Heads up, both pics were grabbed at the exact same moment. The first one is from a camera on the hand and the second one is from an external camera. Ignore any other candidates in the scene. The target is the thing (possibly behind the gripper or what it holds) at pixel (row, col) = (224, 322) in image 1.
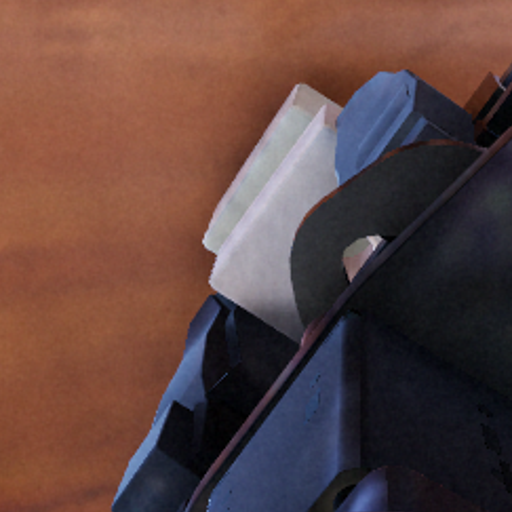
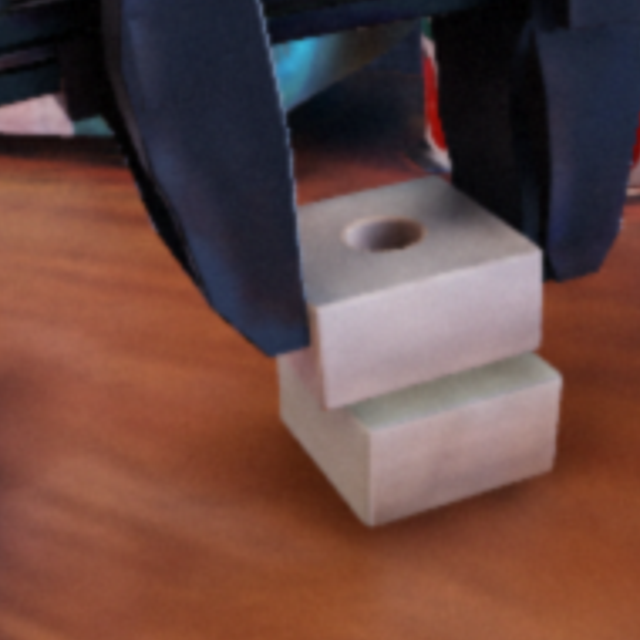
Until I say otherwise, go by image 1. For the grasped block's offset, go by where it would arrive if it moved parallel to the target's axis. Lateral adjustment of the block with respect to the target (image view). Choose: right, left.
Left
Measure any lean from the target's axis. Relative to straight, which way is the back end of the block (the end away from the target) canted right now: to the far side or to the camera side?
Camera side
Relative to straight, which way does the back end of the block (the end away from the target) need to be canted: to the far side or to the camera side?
Far side
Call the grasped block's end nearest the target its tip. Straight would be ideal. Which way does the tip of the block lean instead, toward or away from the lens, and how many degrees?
Away from the lens, 3°
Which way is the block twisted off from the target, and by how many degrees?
Clockwise, 3°
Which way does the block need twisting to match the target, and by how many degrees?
Counterclockwise, 3°
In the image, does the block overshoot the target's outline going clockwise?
Yes.
